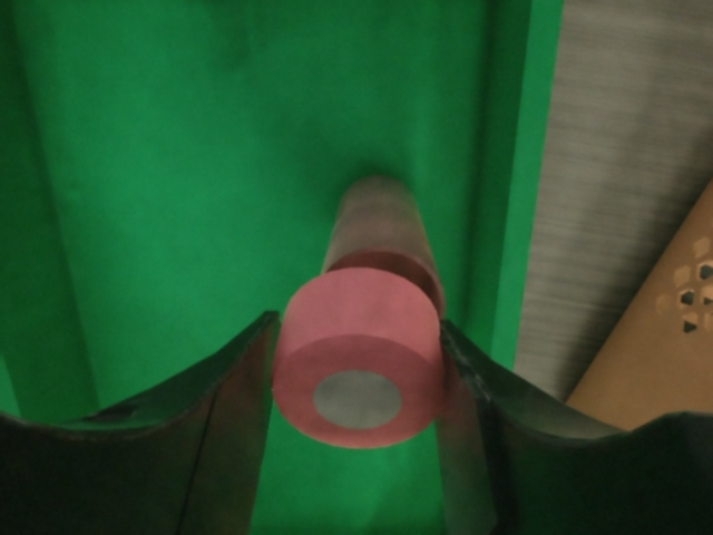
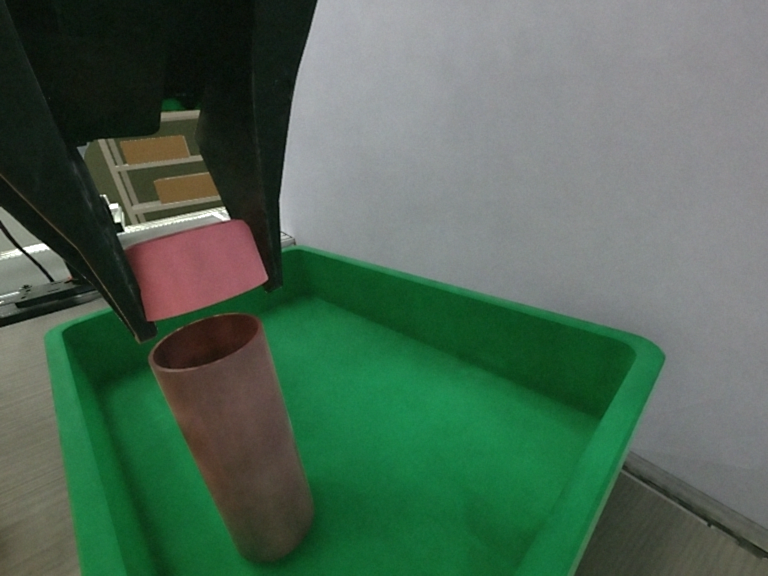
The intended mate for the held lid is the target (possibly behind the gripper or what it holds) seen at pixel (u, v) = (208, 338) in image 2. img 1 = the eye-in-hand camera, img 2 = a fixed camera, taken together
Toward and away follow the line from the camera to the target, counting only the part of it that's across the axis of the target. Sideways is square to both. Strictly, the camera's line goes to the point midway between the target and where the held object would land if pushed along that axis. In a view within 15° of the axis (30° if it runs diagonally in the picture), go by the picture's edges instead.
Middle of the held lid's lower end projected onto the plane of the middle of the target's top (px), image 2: (222, 332)
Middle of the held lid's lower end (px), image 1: (360, 330)
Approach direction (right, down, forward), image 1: [0.03, -0.36, 0.93]
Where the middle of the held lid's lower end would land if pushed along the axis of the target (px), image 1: (362, 306)
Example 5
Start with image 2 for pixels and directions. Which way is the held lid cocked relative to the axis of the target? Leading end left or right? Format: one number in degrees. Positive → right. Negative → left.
2.6
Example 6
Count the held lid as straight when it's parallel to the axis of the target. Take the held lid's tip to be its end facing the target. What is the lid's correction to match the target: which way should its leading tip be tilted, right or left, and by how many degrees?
Left, 2.6 degrees
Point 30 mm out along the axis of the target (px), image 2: (181, 267)
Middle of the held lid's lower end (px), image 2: (210, 297)
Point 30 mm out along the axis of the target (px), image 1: (380, 359)
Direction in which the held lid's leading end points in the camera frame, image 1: [0.04, -0.58, 0.81]
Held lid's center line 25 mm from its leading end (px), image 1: (357, 401)
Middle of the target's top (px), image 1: (379, 308)
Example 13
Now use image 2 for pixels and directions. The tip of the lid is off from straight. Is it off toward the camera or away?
toward
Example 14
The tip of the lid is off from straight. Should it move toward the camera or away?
away
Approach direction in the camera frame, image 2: [0.11, 0.90, 0.42]
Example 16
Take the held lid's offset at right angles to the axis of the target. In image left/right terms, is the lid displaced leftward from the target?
No
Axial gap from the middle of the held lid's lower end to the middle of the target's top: 16.0 mm
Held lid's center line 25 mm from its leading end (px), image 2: (183, 233)
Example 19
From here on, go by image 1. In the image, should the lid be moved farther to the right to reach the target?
Yes
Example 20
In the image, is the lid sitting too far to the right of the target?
No
